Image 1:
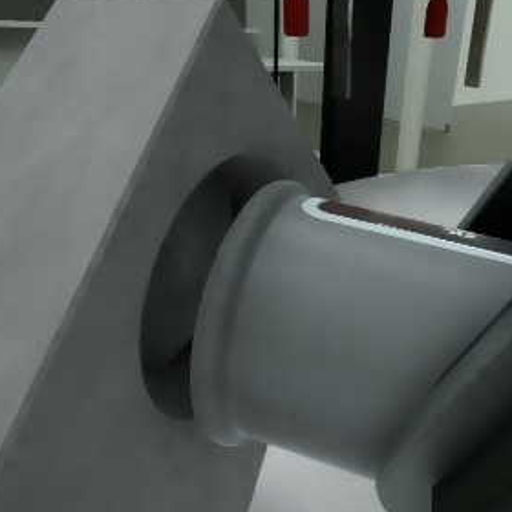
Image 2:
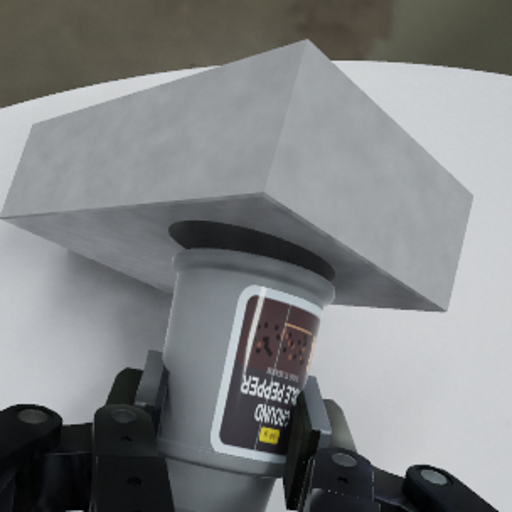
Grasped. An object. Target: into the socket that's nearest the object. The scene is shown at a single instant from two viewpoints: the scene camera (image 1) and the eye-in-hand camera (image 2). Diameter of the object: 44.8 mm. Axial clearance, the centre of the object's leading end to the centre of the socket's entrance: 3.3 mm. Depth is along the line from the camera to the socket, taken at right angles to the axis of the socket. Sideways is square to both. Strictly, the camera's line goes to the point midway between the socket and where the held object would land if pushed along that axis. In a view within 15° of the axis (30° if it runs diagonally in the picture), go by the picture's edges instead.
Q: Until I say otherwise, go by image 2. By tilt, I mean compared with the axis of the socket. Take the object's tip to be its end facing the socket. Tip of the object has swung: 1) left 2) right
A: 1

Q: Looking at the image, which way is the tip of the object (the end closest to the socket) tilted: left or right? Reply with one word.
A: left

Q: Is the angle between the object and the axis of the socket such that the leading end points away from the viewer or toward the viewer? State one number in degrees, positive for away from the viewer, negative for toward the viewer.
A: -1

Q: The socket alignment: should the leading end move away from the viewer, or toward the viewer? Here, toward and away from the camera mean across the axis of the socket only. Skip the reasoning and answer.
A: toward

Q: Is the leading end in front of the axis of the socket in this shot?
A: no

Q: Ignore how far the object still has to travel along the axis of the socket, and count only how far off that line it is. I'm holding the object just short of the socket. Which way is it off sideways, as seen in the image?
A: Right.

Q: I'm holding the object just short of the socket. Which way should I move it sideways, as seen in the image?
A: Left.
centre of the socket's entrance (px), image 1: (236, 281)
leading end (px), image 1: (258, 301)
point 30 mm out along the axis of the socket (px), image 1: (408, 334)
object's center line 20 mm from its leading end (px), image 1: (368, 334)
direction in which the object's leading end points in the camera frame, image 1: [-0.91, -0.16, 0.38]
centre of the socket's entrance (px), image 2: (251, 254)
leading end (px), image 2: (254, 272)
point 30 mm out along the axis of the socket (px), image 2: (220, 363)
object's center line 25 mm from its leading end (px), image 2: (234, 362)
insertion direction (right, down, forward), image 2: [0.27, -0.95, 0.17]
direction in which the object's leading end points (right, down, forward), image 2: [0.22, -0.96, 0.15]
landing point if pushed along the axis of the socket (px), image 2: (257, 261)
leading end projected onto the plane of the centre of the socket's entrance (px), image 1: (243, 296)

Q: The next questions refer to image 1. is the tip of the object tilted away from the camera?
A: no

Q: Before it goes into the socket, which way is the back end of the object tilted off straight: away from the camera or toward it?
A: The back end is tilted 3° away from the camera.
